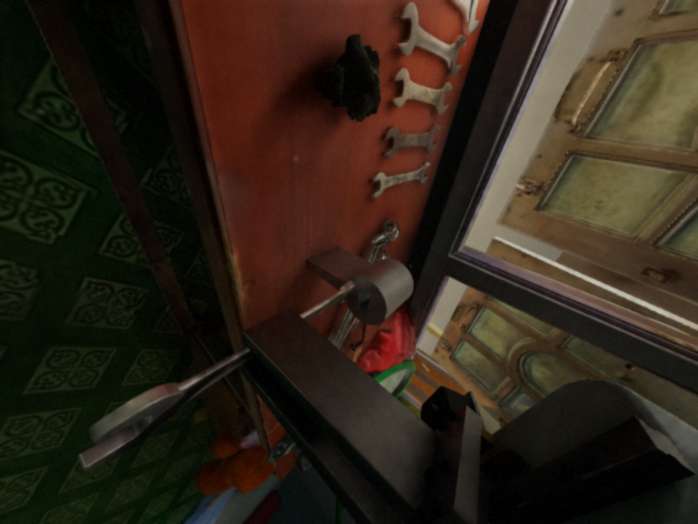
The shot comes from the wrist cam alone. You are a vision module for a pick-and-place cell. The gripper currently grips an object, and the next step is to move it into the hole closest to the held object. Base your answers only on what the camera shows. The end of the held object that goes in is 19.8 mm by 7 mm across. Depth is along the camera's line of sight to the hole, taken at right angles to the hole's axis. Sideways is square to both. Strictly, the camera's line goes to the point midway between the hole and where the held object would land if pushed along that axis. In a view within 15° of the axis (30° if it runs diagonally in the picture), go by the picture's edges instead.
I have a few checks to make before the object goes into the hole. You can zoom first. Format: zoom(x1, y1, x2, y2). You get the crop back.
zoom(250, 220, 390, 360)
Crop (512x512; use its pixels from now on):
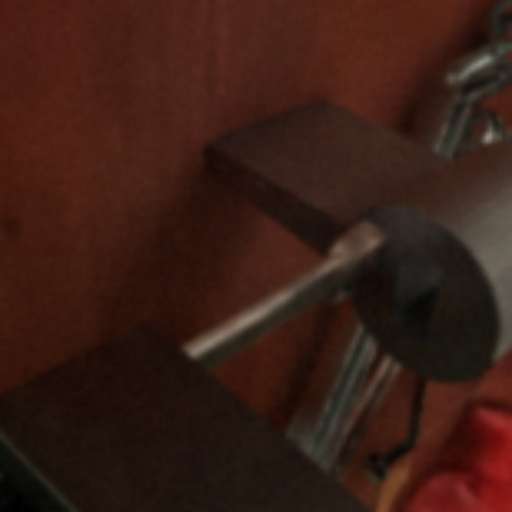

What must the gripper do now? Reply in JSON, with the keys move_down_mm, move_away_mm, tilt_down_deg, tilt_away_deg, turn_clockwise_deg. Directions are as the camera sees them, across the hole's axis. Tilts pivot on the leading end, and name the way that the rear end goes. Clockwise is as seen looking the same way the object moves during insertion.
{"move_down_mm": 14.2, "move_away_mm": -1.4, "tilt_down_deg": -1, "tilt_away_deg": 13, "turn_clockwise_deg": -16}

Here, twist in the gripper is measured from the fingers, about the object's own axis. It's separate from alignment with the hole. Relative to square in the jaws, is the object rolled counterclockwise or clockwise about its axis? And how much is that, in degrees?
Clockwise, 5°
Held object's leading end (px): [372, 249]
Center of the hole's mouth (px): [414, 295]
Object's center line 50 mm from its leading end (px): [233, 335]
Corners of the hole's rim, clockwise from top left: [404, 243], [443, 267], [424, 346], [389, 321]
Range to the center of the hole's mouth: 19.0 cm
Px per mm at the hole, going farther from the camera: 2.9
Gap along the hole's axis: 1.9 mm
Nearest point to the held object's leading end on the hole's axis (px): [409, 299]
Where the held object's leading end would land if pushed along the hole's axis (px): [377, 246]
